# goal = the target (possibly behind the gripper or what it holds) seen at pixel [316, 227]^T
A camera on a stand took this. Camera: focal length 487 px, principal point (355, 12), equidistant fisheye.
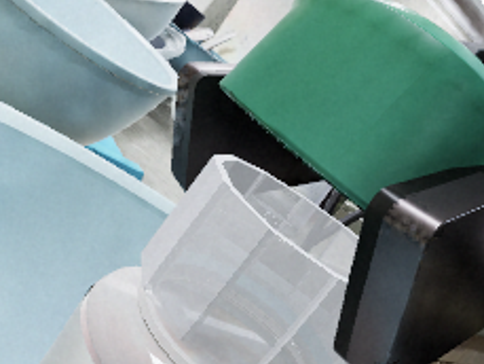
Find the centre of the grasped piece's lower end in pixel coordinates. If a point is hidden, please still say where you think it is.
(325, 184)
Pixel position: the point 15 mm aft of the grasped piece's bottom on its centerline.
(395, 103)
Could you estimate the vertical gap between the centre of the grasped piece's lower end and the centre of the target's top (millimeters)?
6
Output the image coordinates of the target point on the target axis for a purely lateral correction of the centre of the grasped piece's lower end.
(341, 195)
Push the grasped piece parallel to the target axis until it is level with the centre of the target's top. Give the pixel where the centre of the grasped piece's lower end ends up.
(300, 217)
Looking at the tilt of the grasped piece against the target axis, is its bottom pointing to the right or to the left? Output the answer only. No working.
Left
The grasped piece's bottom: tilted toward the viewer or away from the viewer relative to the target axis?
Toward
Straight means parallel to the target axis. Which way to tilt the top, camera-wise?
Toward the camera.
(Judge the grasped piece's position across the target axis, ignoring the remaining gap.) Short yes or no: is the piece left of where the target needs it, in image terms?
Yes
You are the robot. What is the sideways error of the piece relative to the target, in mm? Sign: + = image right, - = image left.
-3 mm
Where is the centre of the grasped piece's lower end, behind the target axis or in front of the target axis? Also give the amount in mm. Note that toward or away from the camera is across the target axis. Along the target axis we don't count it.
1 mm in front
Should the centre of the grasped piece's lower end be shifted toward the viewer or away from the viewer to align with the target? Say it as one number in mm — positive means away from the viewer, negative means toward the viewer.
1
